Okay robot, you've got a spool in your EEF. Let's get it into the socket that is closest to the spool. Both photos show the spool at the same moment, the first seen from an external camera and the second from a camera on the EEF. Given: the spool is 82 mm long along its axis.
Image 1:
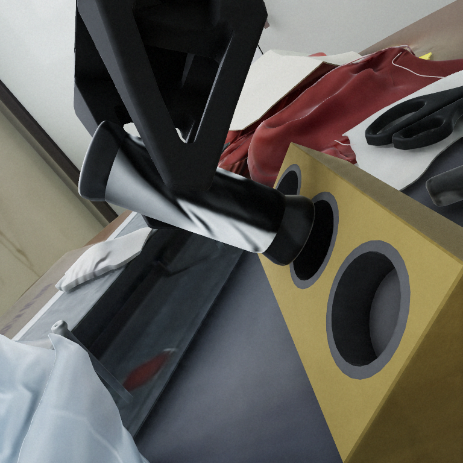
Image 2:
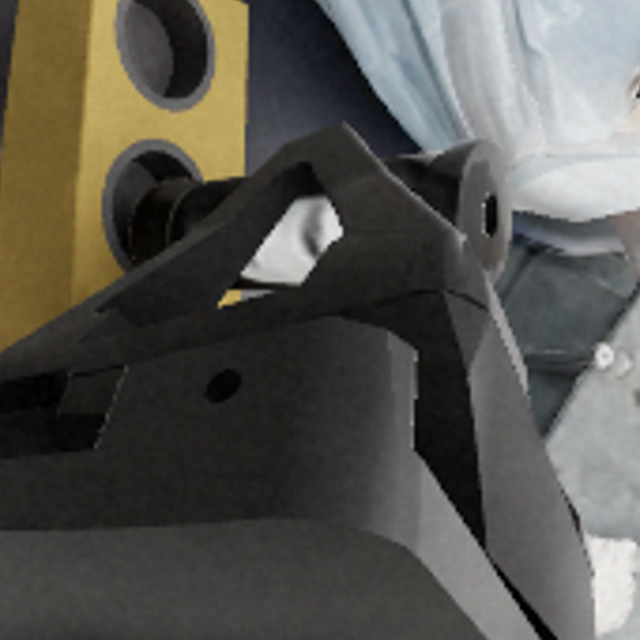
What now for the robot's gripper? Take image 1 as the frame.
Swing the spool's back end 4° toward the bottom of the picture, pivoting on its leading end. Move the spool 1.3 mm toward the bottom of the picture and 6.3 mm toward the viewer. Then slide it straight in.
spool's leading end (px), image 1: (297, 232)
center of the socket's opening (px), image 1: (311, 239)
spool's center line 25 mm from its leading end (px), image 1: (240, 211)
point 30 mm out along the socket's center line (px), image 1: (238, 219)
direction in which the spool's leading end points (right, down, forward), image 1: [0.92, 0.32, 0.24]
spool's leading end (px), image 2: (172, 237)
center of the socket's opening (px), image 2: (160, 212)
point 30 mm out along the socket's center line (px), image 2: (256, 202)
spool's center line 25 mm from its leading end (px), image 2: (248, 233)
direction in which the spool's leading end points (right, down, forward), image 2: [-0.74, 0.07, 0.67]
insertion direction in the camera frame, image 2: [-0.79, 0.07, 0.61]
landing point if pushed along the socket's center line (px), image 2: (161, 238)
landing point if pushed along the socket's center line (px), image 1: (305, 234)
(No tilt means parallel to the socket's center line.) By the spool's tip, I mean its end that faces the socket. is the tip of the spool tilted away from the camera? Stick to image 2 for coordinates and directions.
yes
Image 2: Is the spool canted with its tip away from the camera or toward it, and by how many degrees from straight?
Tip away from the camera, 4°
